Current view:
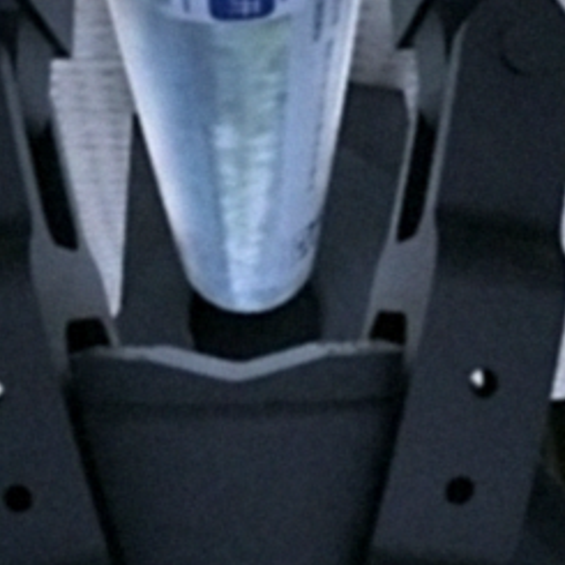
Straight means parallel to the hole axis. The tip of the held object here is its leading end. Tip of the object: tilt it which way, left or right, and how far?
2° to the left
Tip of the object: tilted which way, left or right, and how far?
2° to the right
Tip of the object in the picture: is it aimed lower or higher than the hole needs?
lower
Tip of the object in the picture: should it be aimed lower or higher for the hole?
higher
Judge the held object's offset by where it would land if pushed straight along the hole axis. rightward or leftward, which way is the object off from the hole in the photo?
leftward
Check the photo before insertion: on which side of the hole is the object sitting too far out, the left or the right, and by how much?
The left, 2.4 mm
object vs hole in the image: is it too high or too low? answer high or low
high
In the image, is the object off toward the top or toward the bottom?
Top
